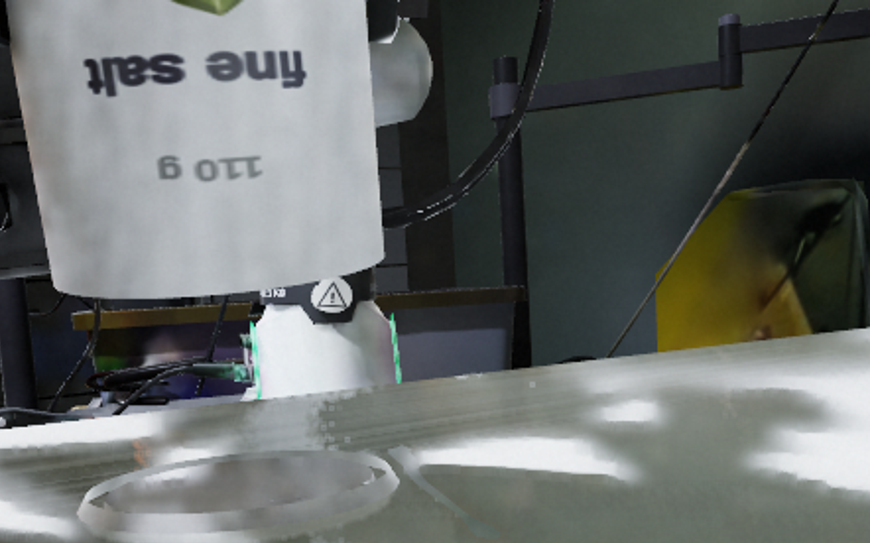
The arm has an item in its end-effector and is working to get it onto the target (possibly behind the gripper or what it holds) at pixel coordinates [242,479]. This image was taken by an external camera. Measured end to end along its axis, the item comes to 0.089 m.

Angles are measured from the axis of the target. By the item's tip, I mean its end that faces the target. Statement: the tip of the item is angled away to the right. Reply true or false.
true
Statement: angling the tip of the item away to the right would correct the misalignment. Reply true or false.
false
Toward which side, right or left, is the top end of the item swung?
left
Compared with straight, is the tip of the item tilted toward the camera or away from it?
The tip is tilted 10° away from the camera.
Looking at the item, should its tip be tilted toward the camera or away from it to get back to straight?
toward
